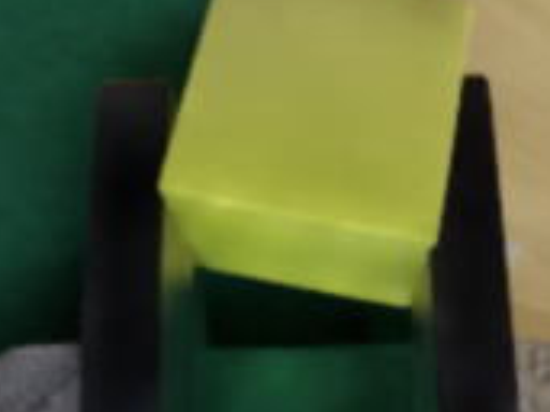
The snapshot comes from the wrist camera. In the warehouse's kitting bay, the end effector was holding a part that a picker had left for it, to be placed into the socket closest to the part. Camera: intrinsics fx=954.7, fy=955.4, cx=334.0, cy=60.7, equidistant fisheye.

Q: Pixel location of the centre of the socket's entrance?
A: (306, 241)
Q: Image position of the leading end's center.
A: (321, 185)
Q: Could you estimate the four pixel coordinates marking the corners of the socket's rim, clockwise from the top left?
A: (196, 138), (392, 146), (417, 342), (206, 348)
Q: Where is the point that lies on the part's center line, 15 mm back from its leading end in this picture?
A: (321, 136)
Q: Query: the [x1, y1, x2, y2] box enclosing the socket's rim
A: [196, 138, 417, 348]
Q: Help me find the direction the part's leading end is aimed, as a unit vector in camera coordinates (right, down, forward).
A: [-0.02, 0.46, 0.89]
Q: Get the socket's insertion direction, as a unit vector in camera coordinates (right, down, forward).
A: [-0.33, 0.46, 0.83]
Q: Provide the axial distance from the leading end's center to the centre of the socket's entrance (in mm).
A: 7.5
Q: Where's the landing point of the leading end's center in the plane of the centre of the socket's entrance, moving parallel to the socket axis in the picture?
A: (302, 206)
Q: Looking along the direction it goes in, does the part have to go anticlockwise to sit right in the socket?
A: Yes
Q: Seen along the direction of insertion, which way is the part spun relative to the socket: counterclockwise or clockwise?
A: It's spun clockwise.
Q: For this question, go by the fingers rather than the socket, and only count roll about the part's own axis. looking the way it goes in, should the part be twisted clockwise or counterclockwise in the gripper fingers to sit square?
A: counterclockwise
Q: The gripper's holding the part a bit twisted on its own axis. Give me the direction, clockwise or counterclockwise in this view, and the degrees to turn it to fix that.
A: Counterclockwise, 12.3°
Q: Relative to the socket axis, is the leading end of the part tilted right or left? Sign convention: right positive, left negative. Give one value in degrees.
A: +18.0
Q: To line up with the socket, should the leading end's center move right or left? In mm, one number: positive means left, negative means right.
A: -0.6
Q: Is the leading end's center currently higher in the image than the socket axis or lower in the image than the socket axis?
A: Higher
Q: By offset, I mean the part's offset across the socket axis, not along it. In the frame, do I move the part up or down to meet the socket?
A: down
